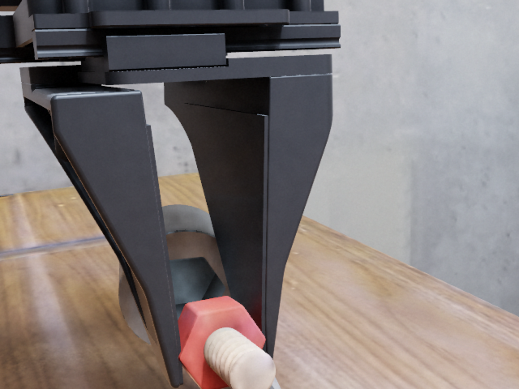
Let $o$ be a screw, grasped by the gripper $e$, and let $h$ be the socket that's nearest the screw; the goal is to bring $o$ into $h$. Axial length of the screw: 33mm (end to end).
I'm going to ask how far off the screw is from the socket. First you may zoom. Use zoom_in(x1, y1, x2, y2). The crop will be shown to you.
zoom_in(80, 199, 270, 389)
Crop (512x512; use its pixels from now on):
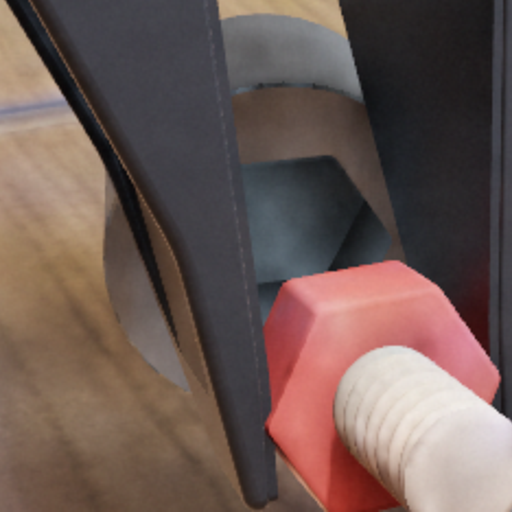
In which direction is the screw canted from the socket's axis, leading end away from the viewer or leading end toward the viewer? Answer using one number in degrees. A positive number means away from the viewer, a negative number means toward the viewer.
4
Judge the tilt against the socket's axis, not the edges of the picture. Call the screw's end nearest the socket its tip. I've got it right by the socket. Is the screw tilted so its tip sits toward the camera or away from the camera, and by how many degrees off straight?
Tip away from the camera, 4°
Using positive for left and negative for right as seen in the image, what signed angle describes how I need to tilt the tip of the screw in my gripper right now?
-13°
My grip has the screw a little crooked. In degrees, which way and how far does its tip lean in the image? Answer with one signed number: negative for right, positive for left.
13°
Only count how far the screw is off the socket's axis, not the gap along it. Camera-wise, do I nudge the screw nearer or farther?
nearer
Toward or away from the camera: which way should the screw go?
Toward the camera
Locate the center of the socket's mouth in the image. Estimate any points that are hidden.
[282, 252]
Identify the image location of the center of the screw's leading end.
[347, 368]
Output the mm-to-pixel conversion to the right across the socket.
8.2
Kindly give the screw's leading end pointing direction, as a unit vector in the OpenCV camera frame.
[-0.40, -0.08, 0.91]
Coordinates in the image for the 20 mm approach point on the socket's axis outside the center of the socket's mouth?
[298, 317]
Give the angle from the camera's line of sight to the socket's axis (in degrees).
22
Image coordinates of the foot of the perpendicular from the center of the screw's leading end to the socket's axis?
[309, 361]
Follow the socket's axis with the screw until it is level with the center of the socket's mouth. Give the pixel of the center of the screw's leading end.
[314, 258]
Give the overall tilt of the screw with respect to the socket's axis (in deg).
14
